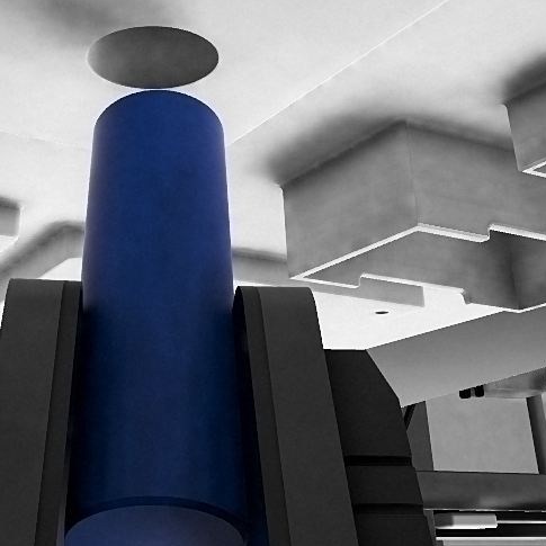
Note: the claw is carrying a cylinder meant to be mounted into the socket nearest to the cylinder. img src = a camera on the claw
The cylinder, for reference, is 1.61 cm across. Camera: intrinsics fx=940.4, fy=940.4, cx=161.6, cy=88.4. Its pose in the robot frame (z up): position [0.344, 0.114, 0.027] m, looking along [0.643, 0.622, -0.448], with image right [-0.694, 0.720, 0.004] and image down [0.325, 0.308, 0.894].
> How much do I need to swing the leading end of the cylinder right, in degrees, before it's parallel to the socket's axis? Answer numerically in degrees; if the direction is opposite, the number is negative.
-1

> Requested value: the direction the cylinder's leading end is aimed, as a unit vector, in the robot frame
[0.26, 0.26, -0.93]

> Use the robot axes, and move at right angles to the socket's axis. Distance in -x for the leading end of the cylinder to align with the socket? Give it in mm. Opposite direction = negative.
-0.9

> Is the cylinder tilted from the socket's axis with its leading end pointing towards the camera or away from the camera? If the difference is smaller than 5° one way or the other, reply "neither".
away

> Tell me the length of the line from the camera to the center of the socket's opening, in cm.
12.2 cm

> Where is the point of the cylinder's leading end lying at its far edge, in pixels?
(158,180)

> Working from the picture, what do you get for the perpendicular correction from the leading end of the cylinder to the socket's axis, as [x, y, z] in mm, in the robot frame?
[0.9, -0.1, 0.0]

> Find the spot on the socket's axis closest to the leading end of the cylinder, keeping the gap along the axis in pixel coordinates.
(152,137)

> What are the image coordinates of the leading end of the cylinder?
(158,135)

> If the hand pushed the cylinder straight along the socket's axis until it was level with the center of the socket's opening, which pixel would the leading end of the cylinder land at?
(158,58)

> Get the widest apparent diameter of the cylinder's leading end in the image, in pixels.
130 px

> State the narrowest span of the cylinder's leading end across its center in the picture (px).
93 px

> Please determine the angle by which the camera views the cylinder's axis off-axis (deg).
45°

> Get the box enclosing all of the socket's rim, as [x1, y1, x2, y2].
[87, 27, 217, 89]

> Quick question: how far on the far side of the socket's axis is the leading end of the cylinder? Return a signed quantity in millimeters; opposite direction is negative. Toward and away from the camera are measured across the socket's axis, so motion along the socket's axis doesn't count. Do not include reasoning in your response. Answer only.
-0.6

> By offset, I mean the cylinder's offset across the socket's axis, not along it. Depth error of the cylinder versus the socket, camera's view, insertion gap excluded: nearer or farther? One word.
nearer

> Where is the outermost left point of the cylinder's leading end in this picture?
(93,135)

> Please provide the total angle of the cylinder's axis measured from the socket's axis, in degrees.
22°
